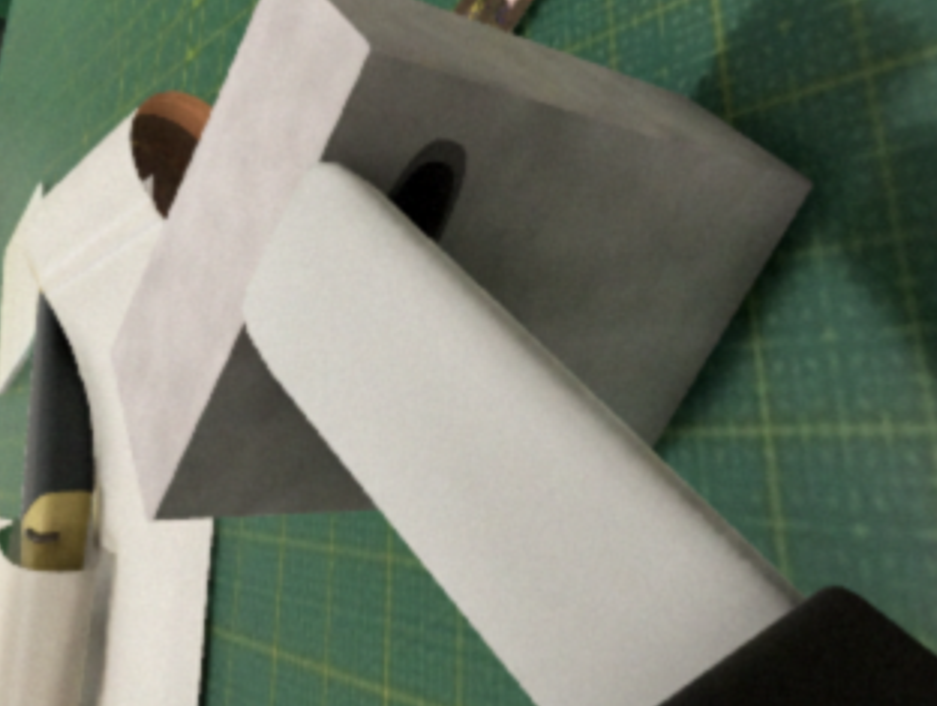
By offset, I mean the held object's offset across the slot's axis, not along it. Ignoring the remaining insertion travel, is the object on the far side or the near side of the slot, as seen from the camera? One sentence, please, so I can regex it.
It is on the near side.
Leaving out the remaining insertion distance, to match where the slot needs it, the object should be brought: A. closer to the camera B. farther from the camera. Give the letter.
B
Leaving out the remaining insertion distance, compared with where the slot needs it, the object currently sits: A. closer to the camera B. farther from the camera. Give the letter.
A
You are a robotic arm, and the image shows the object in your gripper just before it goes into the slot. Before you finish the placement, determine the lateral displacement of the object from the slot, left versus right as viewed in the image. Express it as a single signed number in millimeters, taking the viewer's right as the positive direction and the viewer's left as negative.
-9 mm
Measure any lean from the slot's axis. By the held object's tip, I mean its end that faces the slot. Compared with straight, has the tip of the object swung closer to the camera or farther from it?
closer
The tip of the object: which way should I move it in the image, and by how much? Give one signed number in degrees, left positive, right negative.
-10.7°
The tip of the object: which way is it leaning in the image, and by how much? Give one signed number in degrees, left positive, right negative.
10.7°
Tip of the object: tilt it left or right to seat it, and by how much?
Right by 10.7°
